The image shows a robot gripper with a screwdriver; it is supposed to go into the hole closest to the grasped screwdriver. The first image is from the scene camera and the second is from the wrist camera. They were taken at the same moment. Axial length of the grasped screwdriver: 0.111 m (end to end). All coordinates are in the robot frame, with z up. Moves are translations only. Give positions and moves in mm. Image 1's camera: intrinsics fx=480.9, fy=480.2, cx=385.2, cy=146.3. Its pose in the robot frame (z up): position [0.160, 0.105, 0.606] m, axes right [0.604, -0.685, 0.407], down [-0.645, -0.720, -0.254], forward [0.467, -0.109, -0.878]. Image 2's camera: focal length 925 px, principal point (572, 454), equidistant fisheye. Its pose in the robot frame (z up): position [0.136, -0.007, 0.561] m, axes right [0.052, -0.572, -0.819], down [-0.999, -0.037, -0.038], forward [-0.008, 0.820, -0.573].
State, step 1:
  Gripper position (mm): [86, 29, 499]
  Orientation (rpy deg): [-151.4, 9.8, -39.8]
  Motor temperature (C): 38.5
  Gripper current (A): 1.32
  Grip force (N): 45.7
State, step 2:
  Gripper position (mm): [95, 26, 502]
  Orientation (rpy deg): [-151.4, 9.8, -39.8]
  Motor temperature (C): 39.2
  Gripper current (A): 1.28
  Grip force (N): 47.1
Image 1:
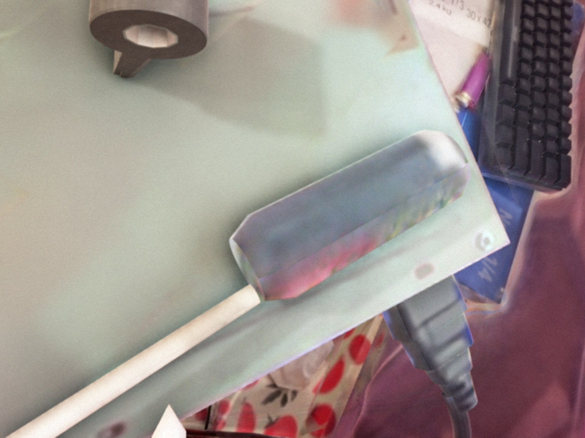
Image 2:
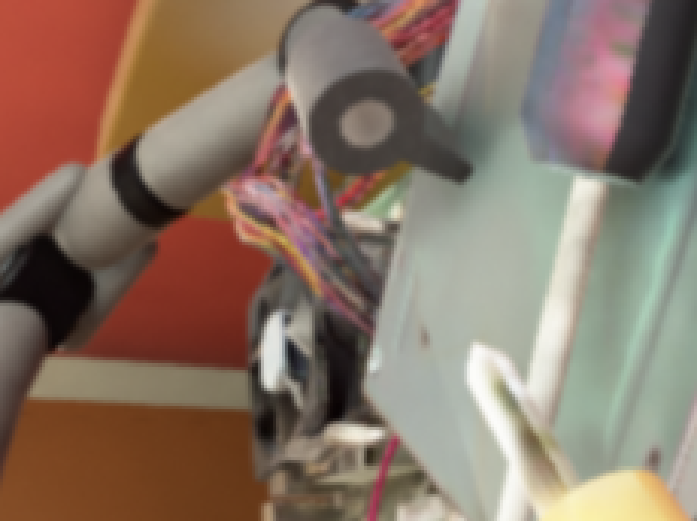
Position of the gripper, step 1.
[86, 29, 499]
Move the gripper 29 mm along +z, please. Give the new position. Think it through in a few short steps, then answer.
Now at [95, 26, 502]
Move by [0, 0, 29]
x: 95 + 0 = 95
y: 26 + 0 = 26
z: 502 + 29 = 531
Answer: [95, 26, 531]
